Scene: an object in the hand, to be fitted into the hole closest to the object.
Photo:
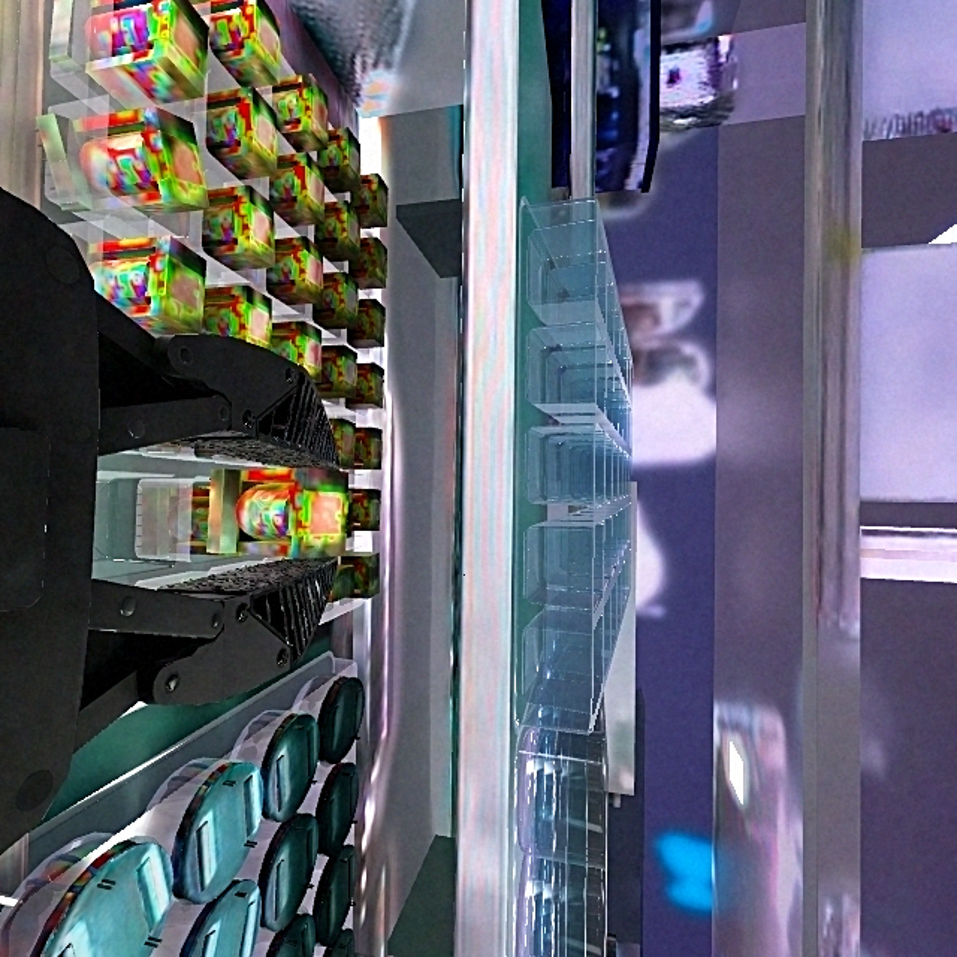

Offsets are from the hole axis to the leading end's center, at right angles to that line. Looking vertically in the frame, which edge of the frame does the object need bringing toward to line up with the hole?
The bottom edge

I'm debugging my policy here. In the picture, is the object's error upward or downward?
Upward

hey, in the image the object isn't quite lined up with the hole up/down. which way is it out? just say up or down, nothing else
up

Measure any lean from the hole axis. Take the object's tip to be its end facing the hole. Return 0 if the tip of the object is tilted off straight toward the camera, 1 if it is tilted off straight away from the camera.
1

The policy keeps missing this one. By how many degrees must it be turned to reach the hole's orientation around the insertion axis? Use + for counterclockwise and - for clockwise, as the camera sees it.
2.0°

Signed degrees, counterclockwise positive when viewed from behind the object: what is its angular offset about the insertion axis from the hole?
-2.0

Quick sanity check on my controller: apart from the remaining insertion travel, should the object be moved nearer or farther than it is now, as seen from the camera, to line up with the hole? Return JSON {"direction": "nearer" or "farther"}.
{"direction": "nearer"}

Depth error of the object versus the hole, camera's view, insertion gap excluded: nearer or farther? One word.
farther

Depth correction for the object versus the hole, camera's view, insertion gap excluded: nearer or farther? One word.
nearer
